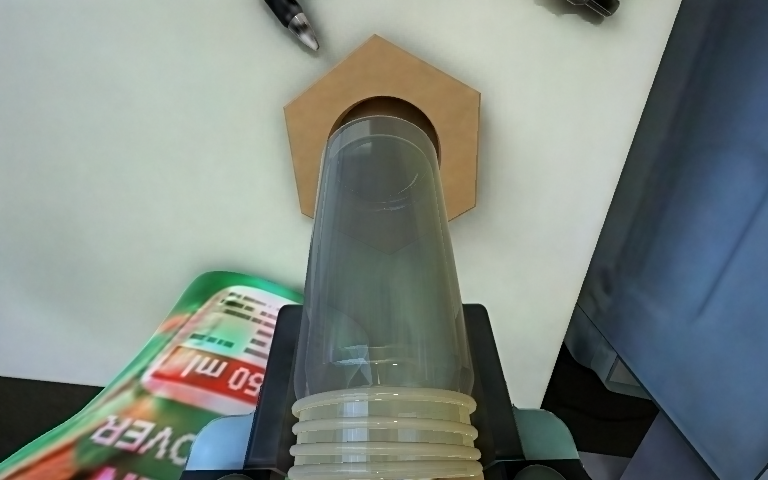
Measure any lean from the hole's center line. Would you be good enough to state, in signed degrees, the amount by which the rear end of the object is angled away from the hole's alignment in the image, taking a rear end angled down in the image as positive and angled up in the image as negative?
+32°
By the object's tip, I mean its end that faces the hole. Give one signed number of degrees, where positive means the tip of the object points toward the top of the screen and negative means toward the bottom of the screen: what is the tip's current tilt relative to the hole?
32
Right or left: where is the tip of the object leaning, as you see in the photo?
left
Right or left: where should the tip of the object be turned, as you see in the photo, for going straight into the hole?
right
